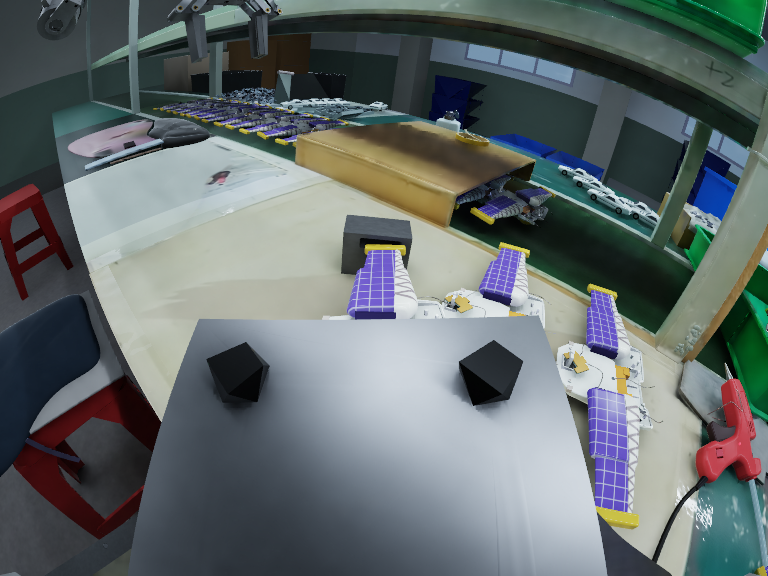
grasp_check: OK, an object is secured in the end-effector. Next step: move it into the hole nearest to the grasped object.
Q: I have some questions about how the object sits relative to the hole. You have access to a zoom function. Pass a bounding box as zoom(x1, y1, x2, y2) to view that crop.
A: zoom(280, 230, 450, 400)
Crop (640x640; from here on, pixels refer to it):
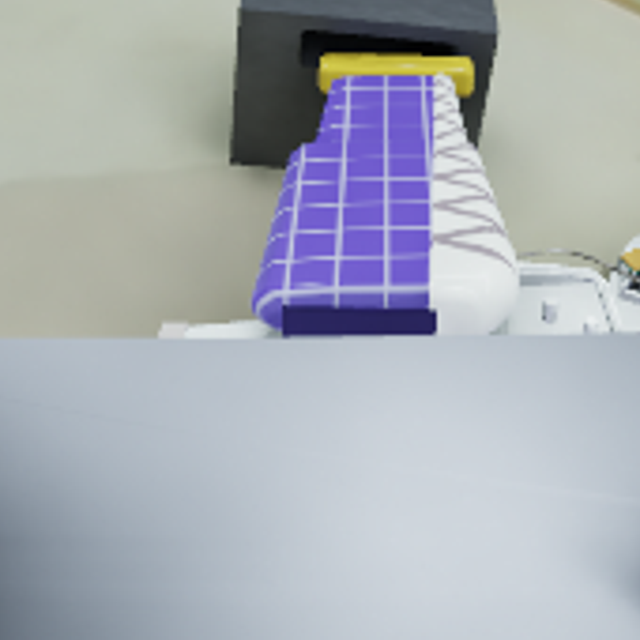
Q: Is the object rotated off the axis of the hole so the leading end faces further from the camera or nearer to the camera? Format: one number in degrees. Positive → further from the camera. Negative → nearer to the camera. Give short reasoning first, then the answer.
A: If it were straight, the object would be seen about 31° from end-on
It's seen about 24° from end-on
Its rear end leans 31 - 24 = 7° nearer to the camera, so its leading end points further from the camera
Answer: 7
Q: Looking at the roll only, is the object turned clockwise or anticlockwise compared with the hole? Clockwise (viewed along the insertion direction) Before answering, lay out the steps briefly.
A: Across its leading end, its midline runs from x=321, y=65 to x=470, y=69
Matched to the hole, that would run from x=321, y=59 to x=470, y=75
So it's rolled about 5° anticlockwise
Answer: Anticlockwise
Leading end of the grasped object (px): x=396, y=67
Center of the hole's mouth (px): x=378, y=55
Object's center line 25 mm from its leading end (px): x=396, y=107
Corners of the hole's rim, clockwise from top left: x=300, y=29, x=461, y=44, x=455, y=80, x=296, y=65
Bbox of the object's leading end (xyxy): [321, 51, 471, 83]
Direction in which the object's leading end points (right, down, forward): [0.00, -0.50, 0.86]
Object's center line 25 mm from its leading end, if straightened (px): x=397, y=118
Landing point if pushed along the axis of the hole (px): x=395, y=59
